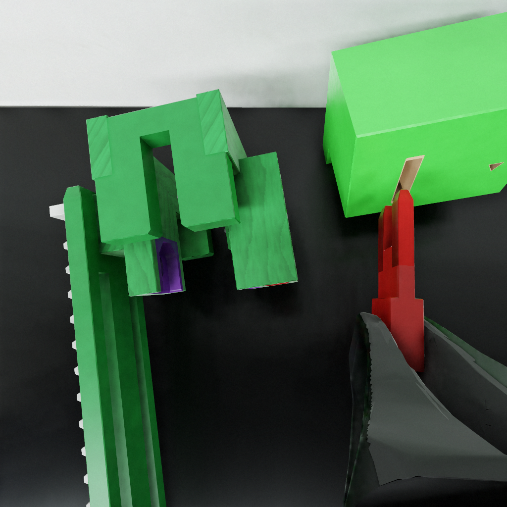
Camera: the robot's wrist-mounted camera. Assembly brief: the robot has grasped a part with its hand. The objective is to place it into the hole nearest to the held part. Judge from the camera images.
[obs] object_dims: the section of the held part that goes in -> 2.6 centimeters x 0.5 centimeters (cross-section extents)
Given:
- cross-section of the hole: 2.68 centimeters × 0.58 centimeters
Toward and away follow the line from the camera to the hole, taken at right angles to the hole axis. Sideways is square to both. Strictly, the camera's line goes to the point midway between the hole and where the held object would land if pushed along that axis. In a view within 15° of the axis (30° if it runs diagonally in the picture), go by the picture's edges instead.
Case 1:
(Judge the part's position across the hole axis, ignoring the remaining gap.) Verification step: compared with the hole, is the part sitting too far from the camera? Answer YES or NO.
NO

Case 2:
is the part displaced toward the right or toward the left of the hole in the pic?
toward the left

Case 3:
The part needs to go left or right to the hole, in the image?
Right

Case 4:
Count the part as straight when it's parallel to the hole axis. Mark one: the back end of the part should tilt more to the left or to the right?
right

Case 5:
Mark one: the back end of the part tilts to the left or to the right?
left

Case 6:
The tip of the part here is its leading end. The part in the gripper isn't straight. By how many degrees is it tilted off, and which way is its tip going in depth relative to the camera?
11.1°, tip toward the camera
